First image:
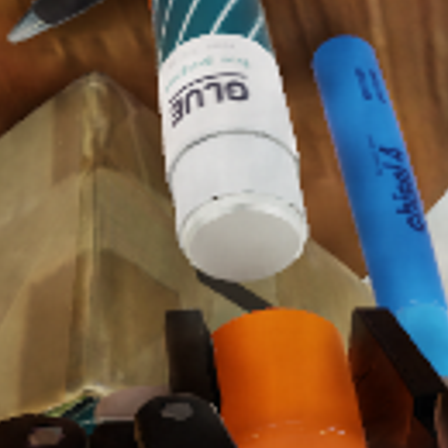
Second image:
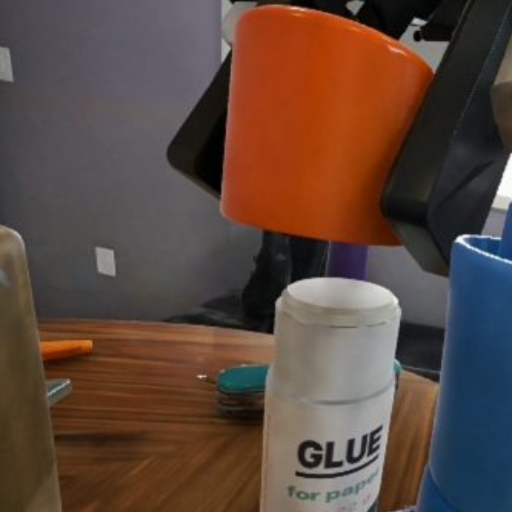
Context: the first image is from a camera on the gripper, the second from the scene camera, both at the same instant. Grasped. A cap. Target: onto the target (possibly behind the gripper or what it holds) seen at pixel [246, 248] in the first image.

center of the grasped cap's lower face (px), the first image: (272, 353)
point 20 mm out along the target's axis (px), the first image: (257, 336)
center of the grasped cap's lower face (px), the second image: (322, 228)
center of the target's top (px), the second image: (343, 290)
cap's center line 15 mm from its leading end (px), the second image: (334, 128)
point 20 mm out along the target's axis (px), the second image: (353, 192)
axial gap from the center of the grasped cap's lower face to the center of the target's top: 14.5 mm
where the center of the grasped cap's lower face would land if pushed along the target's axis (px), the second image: (316, 314)
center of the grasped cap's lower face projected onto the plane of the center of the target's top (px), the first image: (264, 292)

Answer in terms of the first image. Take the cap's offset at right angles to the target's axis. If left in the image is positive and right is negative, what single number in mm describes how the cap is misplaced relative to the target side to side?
-2.2 mm

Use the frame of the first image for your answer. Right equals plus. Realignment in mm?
-2.2 mm

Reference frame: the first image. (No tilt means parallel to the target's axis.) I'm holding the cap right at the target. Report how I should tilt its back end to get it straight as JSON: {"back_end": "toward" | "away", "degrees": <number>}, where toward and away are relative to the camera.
{"back_end": "away", "degrees": 4}

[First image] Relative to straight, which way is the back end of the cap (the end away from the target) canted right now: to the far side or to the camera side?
Camera side

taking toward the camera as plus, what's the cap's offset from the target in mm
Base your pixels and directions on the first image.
-14.6 mm
